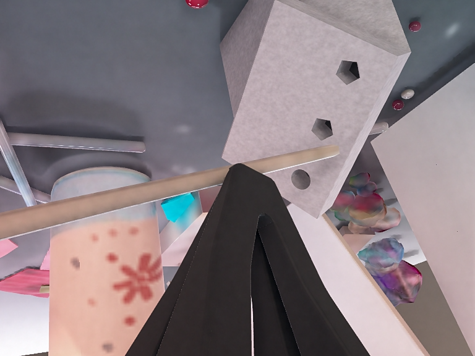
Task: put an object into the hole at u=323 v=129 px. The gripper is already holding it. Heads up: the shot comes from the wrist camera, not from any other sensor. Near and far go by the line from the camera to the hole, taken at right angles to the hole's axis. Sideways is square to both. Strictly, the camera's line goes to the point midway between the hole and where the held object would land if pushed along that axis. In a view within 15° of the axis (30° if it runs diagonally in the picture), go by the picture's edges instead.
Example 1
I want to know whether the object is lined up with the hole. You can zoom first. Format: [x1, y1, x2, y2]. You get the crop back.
[280, 90, 410, 220]
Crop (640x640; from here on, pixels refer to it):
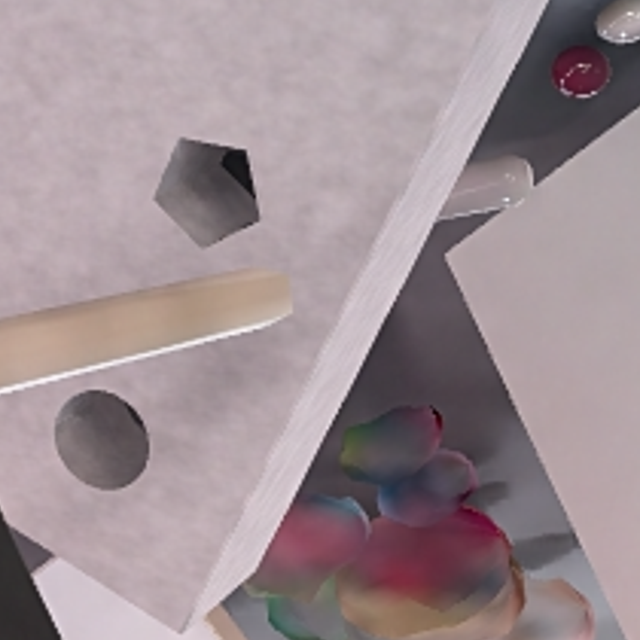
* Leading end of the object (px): [278, 295]
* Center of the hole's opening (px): [212, 194]
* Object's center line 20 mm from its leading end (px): [147, 326]
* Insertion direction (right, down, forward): [0.55, -0.30, 0.78]
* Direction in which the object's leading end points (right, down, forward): [0.61, -0.15, 0.78]
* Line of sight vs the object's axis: 27°
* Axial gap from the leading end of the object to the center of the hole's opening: 9 mm
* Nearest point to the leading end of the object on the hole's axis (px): [167, 218]
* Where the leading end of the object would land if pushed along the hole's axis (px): [320, 268]

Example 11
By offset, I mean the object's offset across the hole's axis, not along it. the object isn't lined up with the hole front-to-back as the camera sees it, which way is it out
forward, toward the camera

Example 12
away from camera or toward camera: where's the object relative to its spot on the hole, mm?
toward camera, 5 mm

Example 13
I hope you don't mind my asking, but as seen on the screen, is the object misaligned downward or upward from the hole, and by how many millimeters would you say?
Downward, 9 mm
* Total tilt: 9°
